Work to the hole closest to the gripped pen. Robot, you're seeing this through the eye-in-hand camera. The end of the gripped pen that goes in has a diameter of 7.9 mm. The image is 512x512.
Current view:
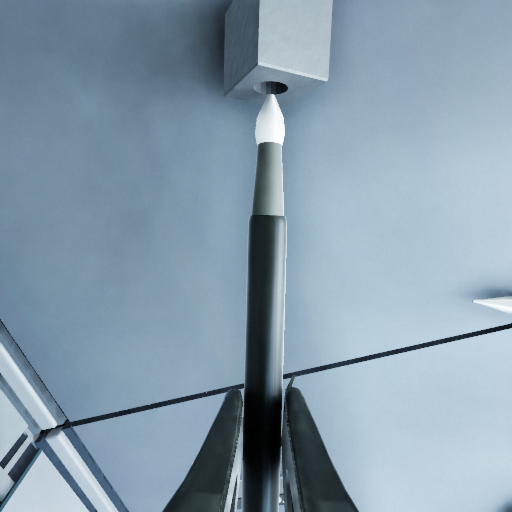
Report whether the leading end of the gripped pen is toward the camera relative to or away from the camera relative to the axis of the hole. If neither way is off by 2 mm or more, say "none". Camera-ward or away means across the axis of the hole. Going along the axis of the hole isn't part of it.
none

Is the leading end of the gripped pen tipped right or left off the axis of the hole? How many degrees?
Left, 1°

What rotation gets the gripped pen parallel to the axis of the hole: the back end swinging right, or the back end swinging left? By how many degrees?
Left, 1°

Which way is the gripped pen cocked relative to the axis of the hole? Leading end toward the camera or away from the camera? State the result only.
Away

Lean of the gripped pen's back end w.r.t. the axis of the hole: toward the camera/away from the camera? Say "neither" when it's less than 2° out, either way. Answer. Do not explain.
Toward

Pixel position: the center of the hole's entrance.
(270, 88)

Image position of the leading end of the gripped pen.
(270, 95)

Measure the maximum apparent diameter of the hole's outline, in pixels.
34 px

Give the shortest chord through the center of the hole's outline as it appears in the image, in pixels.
13 px

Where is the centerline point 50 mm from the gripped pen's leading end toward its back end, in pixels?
(266, 282)

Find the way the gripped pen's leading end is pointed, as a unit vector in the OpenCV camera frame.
[0.02, -1.00, -0.06]

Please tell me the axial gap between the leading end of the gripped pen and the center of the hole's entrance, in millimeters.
2 mm

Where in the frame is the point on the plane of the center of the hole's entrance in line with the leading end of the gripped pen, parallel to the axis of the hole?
(271, 87)

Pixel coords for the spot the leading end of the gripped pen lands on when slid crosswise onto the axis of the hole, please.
(270, 96)
